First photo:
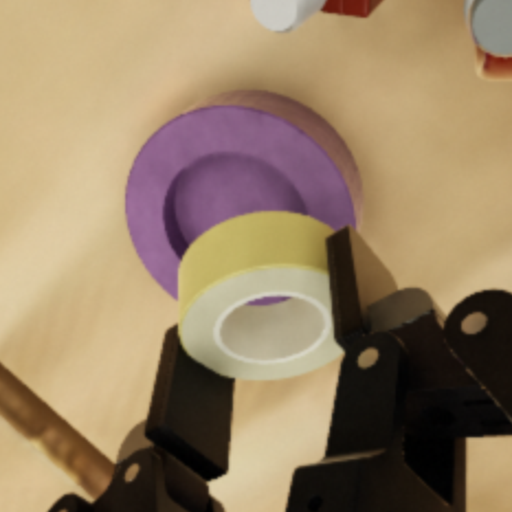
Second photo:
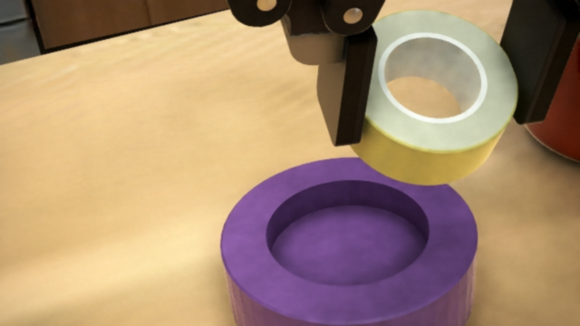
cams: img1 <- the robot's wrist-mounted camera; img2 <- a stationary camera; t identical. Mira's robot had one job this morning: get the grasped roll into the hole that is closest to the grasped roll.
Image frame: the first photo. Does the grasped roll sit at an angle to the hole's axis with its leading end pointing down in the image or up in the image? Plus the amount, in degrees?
19 degrees up
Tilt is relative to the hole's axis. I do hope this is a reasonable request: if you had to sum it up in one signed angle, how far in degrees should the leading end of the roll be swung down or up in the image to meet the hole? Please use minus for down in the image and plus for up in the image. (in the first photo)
-19°
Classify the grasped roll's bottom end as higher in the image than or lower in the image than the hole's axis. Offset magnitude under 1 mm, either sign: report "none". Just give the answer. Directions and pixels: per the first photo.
higher
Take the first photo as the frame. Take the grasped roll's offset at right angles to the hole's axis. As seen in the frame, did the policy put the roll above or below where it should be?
Above
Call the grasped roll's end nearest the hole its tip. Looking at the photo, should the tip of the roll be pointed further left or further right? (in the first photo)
It should be pointed further right.
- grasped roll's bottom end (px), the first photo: [264, 274]
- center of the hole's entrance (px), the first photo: [234, 225]
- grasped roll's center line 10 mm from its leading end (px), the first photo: [268, 303]
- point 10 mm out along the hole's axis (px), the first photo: [225, 238]
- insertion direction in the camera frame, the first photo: [0.28, -0.44, 0.85]
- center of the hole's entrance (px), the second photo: [346, 228]
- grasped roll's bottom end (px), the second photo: [417, 114]
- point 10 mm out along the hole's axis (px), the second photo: [345, 203]
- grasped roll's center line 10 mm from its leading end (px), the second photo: [425, 94]
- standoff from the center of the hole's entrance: 41.8 mm
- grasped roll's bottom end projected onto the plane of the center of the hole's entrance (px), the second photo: [417, 229]
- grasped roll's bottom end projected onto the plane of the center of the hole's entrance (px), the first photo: [296, 213]
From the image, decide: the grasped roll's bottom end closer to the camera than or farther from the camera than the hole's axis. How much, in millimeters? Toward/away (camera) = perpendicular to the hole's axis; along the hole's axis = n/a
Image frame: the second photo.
1.3 mm closer
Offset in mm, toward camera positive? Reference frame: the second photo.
1.3 mm
